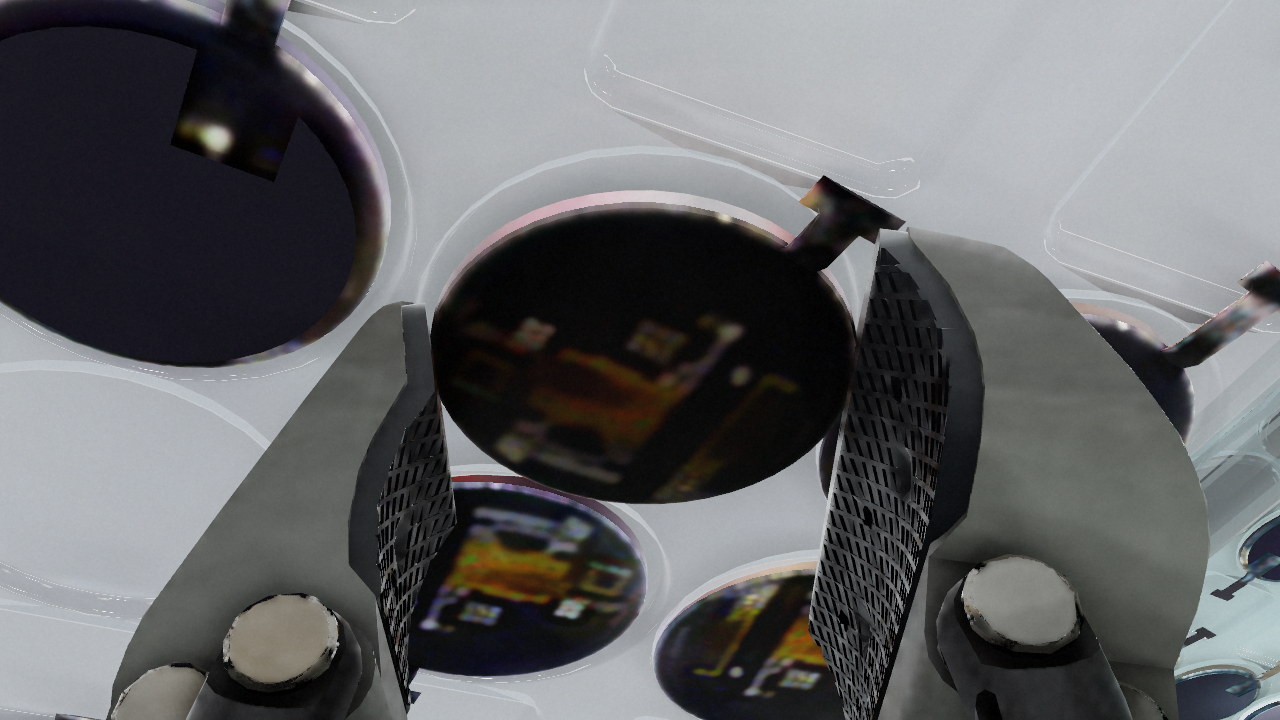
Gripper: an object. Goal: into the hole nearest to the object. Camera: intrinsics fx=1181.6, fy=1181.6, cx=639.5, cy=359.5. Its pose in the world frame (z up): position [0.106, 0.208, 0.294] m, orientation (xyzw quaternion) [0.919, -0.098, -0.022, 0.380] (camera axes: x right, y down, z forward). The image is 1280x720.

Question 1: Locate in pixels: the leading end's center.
(643, 355)

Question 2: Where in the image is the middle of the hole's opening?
(640, 334)

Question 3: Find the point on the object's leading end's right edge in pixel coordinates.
(854, 352)

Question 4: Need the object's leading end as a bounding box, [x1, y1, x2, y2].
[432, 186, 854, 485]

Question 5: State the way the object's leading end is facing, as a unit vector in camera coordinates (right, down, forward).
[0.02, -0.72, 0.70]

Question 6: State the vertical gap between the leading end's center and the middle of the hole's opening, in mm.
2.5

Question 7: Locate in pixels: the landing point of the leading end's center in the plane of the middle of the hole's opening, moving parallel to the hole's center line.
(642, 339)

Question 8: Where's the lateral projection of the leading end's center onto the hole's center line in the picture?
(641, 350)

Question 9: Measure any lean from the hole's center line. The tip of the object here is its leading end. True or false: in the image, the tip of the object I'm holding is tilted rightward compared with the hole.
True

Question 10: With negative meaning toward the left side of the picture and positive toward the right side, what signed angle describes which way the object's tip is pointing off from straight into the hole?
+3°

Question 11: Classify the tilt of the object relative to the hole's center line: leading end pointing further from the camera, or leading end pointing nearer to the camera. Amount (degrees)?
1° nearer

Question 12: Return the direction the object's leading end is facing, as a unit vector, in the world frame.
[0.06, 0.01, -1.00]

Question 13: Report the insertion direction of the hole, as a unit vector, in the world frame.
[0.00, 0.00, -1.00]

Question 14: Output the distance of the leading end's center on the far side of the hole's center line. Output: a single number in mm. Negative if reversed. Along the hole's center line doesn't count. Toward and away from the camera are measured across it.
0.7
